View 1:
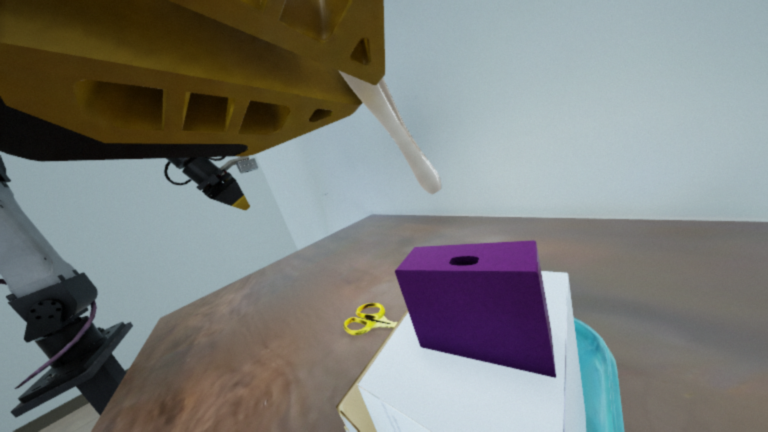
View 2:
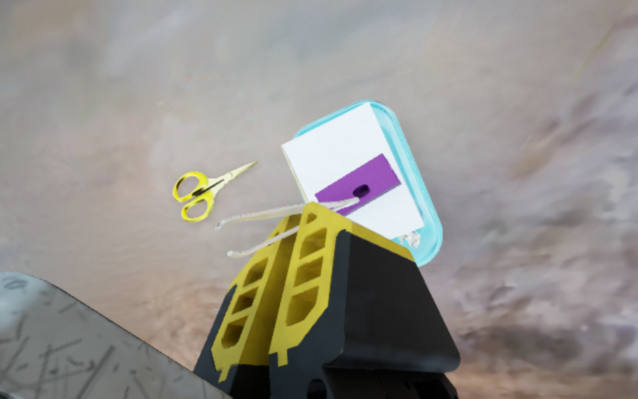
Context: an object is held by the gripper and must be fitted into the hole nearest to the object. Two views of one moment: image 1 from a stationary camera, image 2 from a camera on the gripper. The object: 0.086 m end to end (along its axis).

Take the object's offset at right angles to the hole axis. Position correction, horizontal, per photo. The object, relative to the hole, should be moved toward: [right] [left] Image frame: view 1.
Right
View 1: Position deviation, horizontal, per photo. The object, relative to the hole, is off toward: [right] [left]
Left
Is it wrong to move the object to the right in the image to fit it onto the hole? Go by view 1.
No
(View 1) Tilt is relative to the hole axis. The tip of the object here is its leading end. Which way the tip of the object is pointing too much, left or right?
It points too much to the right.
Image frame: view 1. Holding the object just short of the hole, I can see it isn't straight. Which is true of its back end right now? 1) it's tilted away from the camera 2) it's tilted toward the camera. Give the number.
1
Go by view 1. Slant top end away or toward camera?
toward
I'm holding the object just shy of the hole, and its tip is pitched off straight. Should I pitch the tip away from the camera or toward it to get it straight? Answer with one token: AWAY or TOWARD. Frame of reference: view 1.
AWAY
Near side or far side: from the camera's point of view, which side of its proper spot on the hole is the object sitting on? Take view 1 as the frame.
Near side
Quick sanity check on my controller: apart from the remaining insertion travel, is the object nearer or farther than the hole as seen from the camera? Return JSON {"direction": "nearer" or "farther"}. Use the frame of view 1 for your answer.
{"direction": "nearer"}
